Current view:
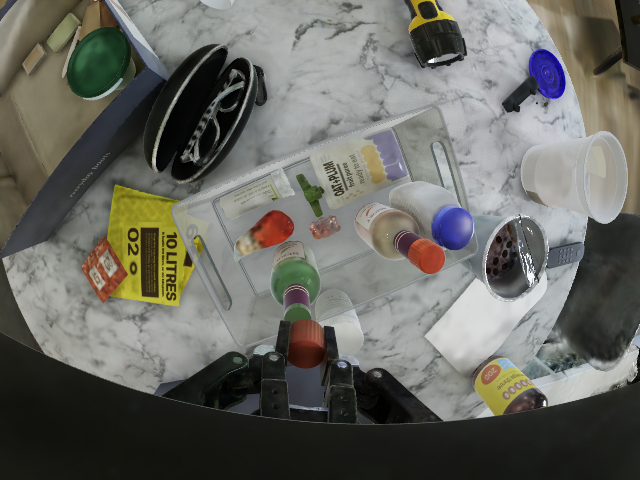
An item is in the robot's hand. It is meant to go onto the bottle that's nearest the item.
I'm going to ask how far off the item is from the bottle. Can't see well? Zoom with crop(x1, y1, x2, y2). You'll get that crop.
crop(260, 280, 360, 380)
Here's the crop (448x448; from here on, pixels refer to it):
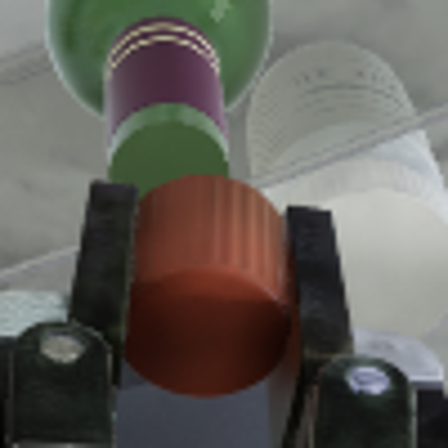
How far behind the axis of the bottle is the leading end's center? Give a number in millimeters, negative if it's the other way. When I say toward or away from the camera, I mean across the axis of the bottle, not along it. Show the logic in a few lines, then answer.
Leading end at (204, 241), bottle at (169, 176)
Gap along the axis ≈ 34.9 mm
Pushed straight on, it lands at (193, 139)
Its miss has a component of 34.4 px toward the viewer
Scale that way ≈ 5.31 px/mm
Offset = 34.4 / 5.31 = 6.5 mm
Answer: -6.5
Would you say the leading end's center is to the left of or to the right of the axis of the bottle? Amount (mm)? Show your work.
Leading end at (204, 241), bottle at (169, 176)
Gap along the axis ≈ 34.9 mm
Pushed straight on, it lands at (193, 139)
Its miss has a component of 27.3 px to the right
Scale that way ≈ 5.96 px/mm
Offset = 27.3 / 5.96 = 4.6 mm
Answer: 4.6 mm right
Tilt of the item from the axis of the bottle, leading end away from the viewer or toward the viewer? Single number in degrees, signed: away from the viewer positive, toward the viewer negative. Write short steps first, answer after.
If it were straight, the item would be seen about 30° from end-on
It's seen about 36° from end-on
Its rear end leans 36 - 30 = 6° away from the viewer, so its leading end points toward the viewer
Answer: -6
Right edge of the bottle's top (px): (230, 171)
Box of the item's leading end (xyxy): [122, 173, 287, 304]
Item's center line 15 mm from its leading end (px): (203, 305)
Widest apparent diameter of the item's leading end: 165 px
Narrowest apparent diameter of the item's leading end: 131 px
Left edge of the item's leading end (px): (122, 244)
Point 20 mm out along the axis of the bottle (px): (173, 233)
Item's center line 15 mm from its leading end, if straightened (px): (211, 295)
